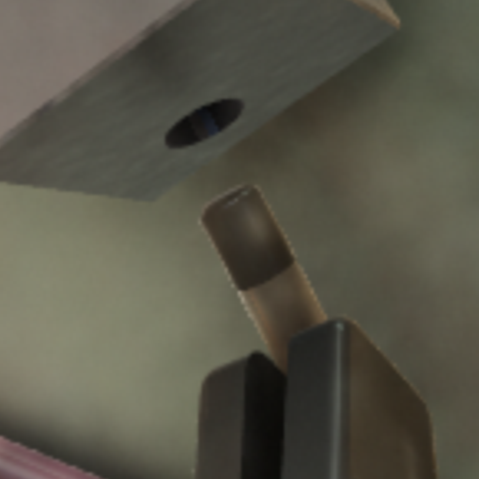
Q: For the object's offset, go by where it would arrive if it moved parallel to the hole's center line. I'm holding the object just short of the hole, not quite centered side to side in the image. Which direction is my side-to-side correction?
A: Rightward.
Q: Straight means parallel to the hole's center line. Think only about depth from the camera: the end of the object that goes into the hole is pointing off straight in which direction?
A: Toward the camera
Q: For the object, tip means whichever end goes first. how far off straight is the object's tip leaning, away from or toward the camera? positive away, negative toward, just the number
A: -25°
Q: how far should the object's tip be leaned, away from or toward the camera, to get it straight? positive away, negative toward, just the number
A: +25°
